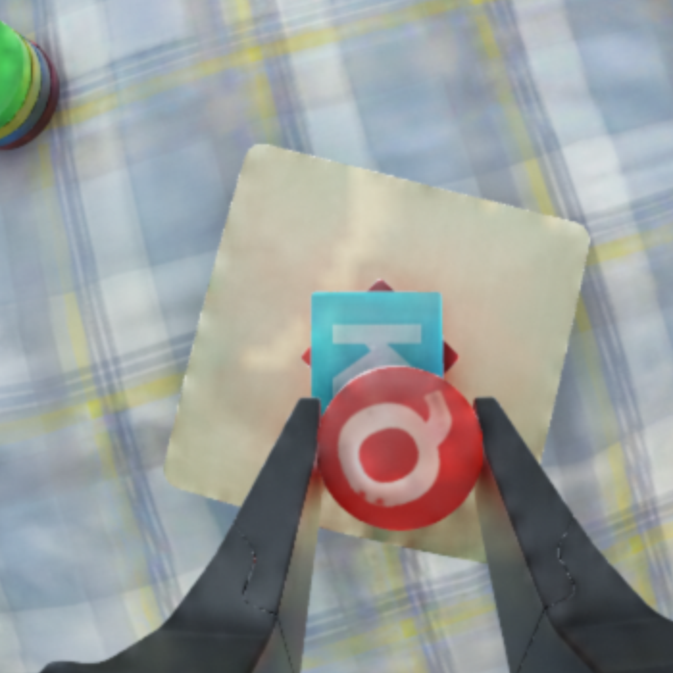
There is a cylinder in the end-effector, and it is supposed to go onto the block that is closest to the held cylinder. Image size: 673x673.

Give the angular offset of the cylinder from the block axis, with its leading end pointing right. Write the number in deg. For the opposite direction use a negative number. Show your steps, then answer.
Leading end at (394, 435)
20 mm back along its center line: (398, 445)
If it were straight, that would be at (398, 446)
The difference has a component of 0.1 px left
At about 5.26 px/mm, that's 0.1 / 5.26 = 0.0 mm
Its back end leans asin(0.0 / 20) = 0° that way
Answer: 0

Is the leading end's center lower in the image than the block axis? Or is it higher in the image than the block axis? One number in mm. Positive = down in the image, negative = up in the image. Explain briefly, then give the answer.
Leading end at (394, 435), block at (377, 357)
Gap along the axis ≈ 2.1 mm
Pushed straight on, it lands at (394, 434)
Its miss has a component of 76.4 px down in the image
Scale that way ≈ 4.56 px/mm
Offset = 76.4 / 4.56 = 16.8 mm
Answer: 16.8

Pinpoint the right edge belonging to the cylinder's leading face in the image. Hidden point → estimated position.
(465, 435)

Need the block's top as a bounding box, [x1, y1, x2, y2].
[310, 290, 445, 425]

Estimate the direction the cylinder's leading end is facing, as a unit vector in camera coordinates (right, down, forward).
[-0.11, 0.21, 0.97]

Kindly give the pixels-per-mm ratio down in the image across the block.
4.6
